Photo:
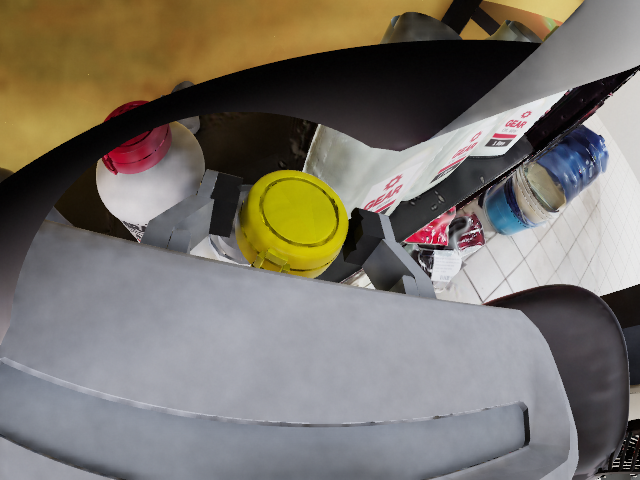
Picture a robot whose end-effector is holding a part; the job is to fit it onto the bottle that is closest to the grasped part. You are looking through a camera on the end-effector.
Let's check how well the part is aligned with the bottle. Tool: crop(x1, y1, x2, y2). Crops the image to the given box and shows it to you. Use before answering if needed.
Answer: crop(200, 140, 400, 340)
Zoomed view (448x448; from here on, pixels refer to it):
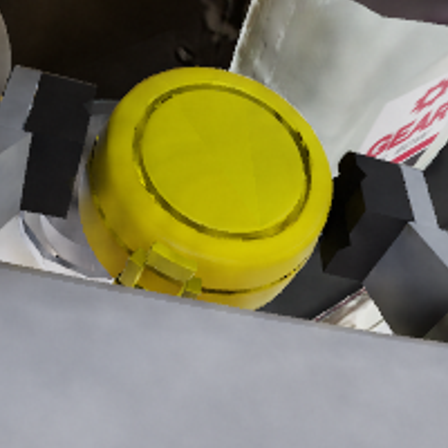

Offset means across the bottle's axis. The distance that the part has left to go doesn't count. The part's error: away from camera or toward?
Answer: Toward the camera.

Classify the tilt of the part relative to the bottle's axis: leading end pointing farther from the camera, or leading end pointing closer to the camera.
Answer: closer

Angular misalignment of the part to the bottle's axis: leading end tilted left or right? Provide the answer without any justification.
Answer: left

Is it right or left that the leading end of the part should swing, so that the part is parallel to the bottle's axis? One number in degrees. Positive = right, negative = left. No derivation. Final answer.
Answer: 8.1
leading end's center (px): (192, 214)
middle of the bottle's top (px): (108, 179)
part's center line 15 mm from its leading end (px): (217, 170)
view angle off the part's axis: 34.0°
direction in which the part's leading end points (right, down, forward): [-0.36, 0.48, 0.80]
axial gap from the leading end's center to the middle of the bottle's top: 14.3 mm
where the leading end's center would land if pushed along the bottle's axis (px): (184, 238)
